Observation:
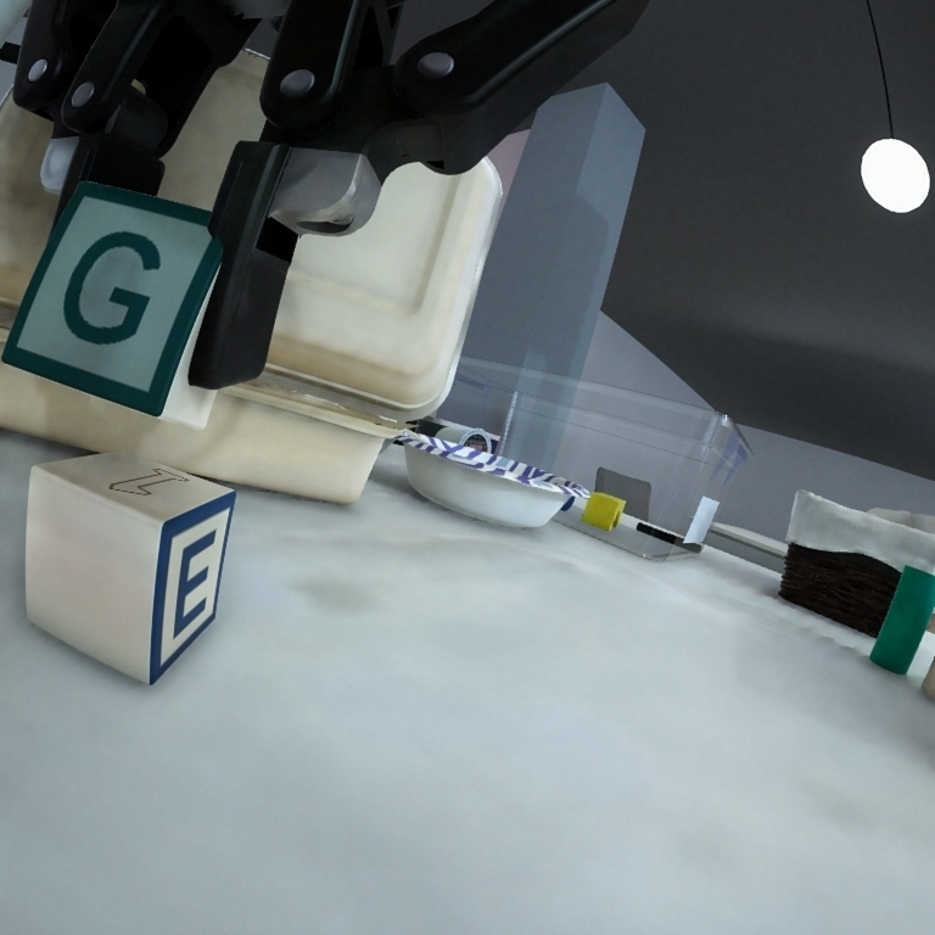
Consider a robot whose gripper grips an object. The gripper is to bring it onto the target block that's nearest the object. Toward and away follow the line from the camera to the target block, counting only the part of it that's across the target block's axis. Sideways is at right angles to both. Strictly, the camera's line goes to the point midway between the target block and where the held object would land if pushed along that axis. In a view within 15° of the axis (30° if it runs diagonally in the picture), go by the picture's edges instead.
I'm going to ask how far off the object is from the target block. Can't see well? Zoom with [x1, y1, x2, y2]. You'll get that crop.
[0, 50, 510, 560]
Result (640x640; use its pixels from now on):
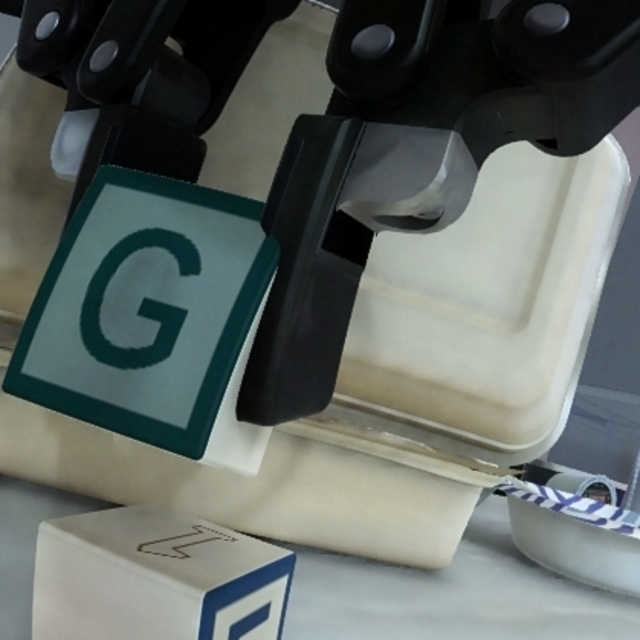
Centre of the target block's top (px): x=174, y=537
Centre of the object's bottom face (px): x=137, y=439
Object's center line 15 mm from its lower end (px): x=176, y=332
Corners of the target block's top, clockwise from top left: x=34, y=519, x=153, y=499, x=300, y=552, x=208, y=594
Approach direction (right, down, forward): [-0.30, 0.95, 0.09]
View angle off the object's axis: 89°
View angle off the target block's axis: 74°
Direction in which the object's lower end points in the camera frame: [-0.28, 0.96, -0.08]
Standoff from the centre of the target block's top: 13 mm
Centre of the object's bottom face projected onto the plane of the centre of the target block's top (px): x=120, y=535
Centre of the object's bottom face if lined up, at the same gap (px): x=191, y=448
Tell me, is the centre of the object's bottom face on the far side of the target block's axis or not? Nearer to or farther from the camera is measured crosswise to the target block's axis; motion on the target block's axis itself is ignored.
No
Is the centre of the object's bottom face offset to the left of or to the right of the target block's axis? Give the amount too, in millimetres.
8 mm left
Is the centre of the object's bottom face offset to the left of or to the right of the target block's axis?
Left
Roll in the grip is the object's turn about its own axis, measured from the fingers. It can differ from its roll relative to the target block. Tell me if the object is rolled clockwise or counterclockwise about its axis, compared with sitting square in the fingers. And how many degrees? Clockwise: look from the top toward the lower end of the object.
13° counterclockwise
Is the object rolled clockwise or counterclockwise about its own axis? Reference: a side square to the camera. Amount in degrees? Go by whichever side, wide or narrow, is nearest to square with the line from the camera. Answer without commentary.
24° clockwise
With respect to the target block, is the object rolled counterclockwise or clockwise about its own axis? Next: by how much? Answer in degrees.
12° counterclockwise
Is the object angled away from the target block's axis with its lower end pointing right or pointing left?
Left
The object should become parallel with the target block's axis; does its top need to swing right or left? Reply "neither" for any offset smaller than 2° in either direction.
Left
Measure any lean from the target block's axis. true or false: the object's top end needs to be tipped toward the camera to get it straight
true
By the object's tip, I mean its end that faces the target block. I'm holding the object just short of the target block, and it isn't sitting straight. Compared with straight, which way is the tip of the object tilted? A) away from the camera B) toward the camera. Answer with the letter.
B
